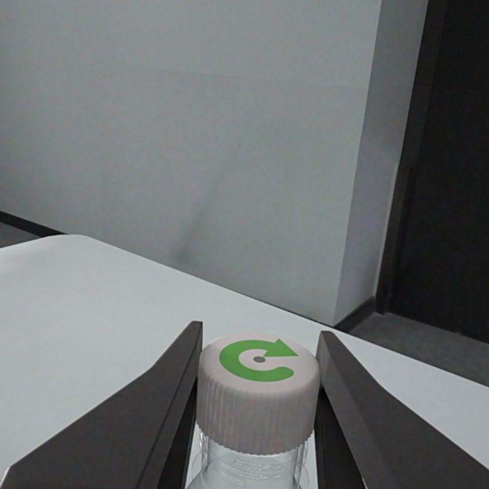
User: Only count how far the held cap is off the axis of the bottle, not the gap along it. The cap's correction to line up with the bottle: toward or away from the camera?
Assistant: Away
